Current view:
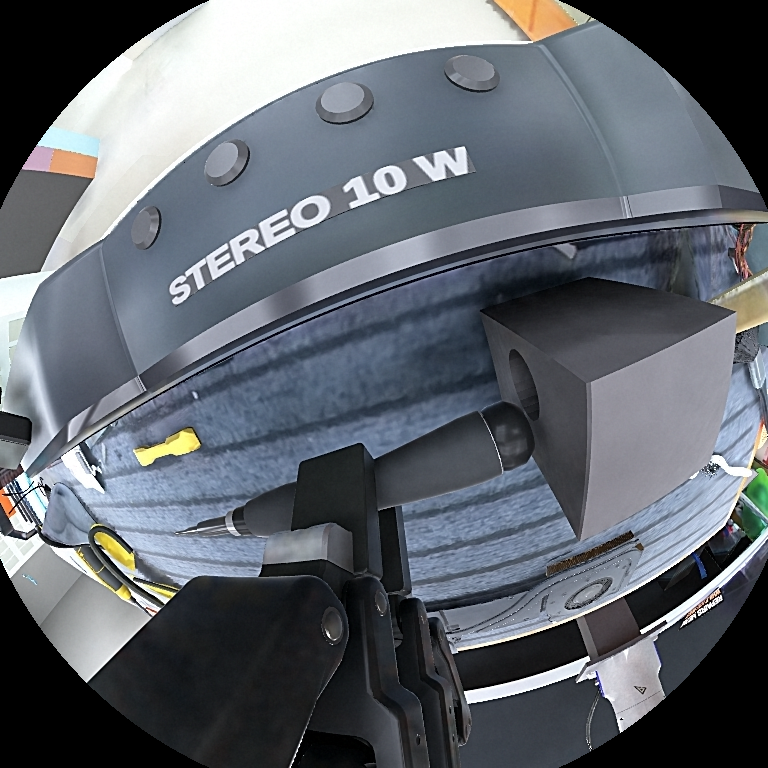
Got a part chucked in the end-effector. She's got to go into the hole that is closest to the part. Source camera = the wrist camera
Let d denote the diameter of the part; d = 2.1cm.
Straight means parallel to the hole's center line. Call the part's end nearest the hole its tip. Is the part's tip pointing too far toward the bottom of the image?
No

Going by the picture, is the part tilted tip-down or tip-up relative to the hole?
tip-up

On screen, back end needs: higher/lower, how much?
Higher, 4°

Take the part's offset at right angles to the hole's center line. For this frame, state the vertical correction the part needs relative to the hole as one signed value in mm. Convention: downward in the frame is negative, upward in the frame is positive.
+12.1 mm

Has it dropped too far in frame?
Yes

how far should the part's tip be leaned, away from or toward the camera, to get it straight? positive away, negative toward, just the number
-3°

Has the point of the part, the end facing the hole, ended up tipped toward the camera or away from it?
Away from it

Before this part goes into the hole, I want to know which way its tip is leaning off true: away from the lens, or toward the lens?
Away from the lens
